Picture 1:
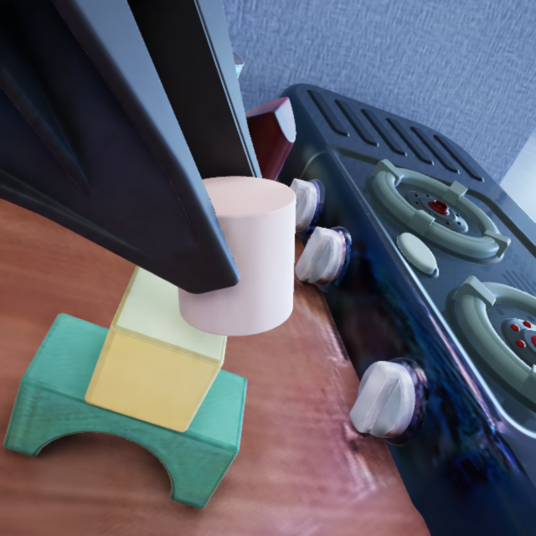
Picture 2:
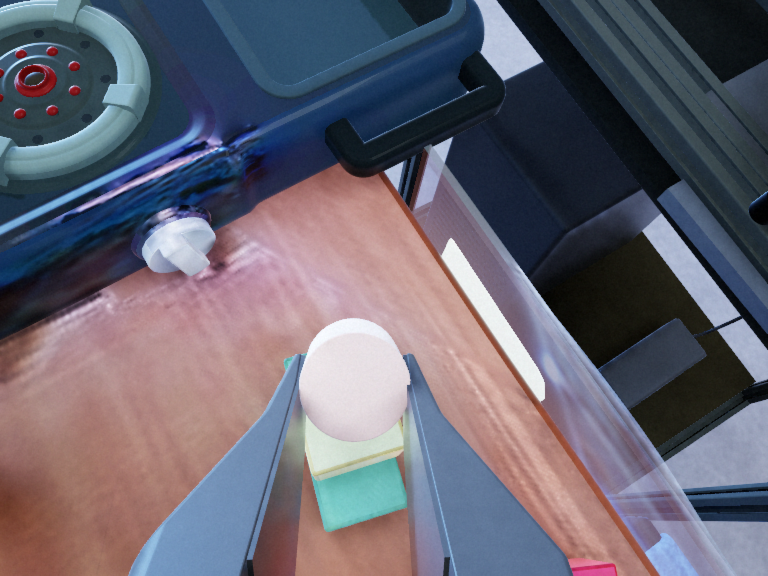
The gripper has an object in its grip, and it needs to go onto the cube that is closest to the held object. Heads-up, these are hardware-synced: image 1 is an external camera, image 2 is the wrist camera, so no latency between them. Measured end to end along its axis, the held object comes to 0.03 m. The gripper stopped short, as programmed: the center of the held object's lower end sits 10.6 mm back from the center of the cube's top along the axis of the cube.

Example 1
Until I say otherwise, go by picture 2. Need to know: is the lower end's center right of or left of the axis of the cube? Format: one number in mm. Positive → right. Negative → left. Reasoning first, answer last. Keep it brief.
Lower end at (353, 365), cube at (348, 416)
Gap along the axis ≈ 10.6 mm
Pushed straight on, it lands at (352, 372)
Its miss has a component of 3.2 px right
Scale that way ≈ 3.18 px/mm
Offset = 3.2 / 3.18 = 1.0 mm
Answer: 1.0
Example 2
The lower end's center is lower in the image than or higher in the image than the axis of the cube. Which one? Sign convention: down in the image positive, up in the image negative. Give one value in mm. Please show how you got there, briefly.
Lower end at (353, 365), cube at (348, 416)
Gap along the axis ≈ 10.6 mm
Pushed straight on, it lands at (352, 372)
Its miss has a component of 43.5 px up in the image
Scale that way ≈ 3.17 px/mm
Offset = 43.5 / 3.17 = 13.7 mm
Answer: -13.7
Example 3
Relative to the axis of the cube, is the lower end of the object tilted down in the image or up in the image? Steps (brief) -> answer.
Lower end at (353, 365)
20 mm back along its center line: (354, 379)
If it were straight, that would be at (355, 348)
The difference has a component of 29.6 px down in the image
At about 3.61 px/mm, that's 29.6 / 3.61 = 8.2 mm
Its top leans asin(8.2 / 20) = 24° that way, so its lower end points up in the image
Answer: up
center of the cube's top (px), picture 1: (178, 307)
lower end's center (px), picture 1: (236, 306)
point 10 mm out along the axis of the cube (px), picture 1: (190, 279)
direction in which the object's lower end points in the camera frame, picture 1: [-0.01, 0.90, 0.43]
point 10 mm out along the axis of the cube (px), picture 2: (348, 410)
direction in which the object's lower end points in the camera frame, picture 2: [-0.07, -0.07, 1.00]
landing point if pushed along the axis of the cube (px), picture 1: (221, 336)
